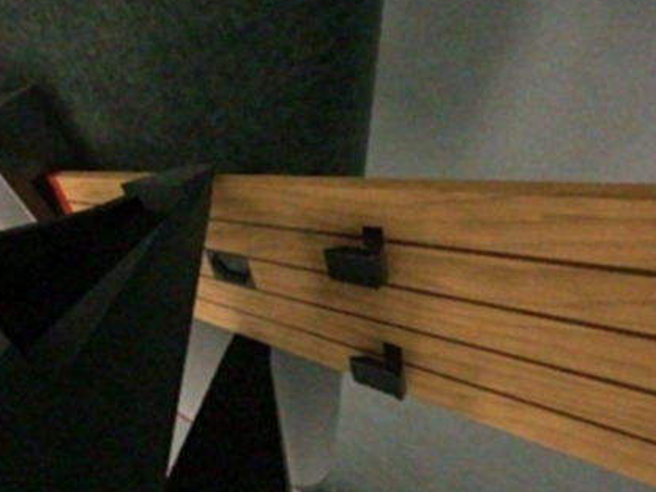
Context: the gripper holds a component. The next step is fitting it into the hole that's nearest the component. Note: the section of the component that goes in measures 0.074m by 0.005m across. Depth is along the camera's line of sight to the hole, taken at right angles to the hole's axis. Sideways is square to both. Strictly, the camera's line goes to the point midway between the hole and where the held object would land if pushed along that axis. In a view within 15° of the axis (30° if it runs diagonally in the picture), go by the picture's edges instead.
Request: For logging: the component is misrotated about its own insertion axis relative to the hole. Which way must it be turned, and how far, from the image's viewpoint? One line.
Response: counterclockwise 8 degrees

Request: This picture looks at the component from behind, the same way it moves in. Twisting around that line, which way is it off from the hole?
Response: Clockwise.
